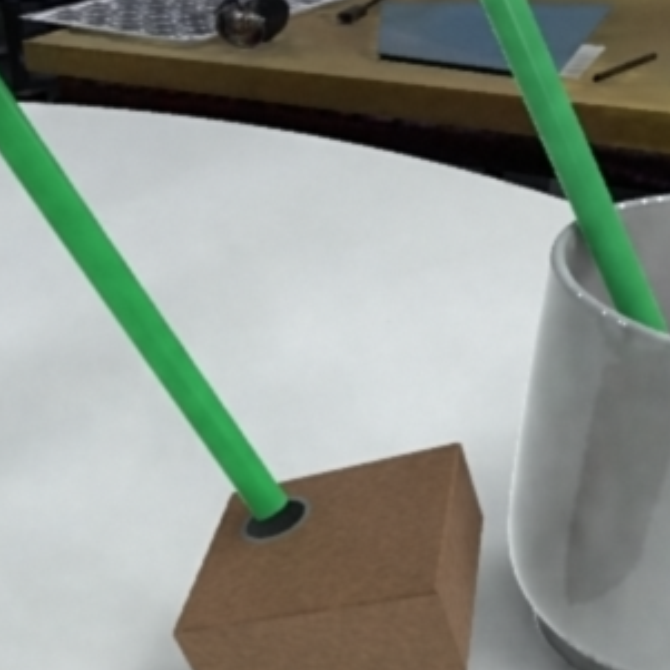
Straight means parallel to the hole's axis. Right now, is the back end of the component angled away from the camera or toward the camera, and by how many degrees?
Away from the camera, 12 degrees
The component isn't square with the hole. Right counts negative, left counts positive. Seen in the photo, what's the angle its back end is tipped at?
10°
